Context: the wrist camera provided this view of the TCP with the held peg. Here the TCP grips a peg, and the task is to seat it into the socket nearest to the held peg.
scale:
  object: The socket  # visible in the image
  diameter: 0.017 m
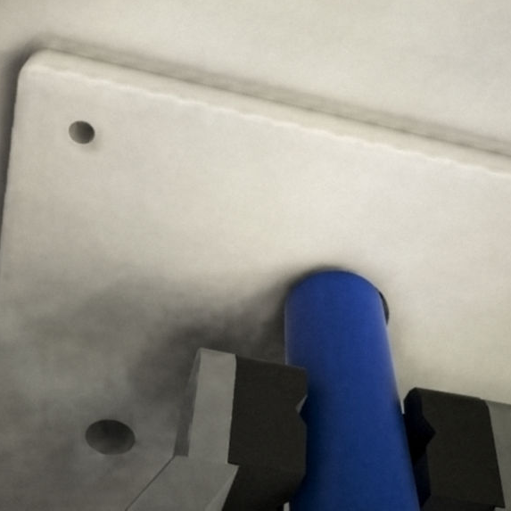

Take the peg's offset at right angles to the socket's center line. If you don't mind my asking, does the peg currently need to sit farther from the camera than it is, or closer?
farther
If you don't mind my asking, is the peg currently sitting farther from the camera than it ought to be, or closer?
closer
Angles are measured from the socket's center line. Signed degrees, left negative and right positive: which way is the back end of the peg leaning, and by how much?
+2°
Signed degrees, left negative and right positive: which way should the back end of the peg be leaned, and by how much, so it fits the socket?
-2°
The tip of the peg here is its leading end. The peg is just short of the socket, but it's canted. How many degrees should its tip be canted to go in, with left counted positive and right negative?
-2°
